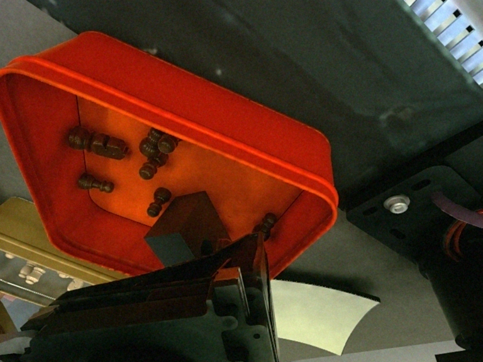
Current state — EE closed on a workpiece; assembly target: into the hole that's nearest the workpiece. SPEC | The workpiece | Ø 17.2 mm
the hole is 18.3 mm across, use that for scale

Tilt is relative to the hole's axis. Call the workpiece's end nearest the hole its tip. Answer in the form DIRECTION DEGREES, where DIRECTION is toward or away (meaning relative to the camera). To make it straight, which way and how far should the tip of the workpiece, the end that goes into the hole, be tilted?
away 6
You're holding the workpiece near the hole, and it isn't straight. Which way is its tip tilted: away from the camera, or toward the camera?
toward
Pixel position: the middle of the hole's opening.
[207, 250]
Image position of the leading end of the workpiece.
[219, 250]
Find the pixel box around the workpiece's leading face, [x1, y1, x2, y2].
[215, 239, 223, 261]
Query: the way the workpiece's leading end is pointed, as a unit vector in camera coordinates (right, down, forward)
[-0.95, 0.12, 0.29]
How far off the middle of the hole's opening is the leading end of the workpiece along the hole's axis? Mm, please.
12 mm
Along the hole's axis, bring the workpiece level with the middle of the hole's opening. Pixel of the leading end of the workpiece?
[206, 251]
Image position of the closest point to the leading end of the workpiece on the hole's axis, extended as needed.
[219, 249]
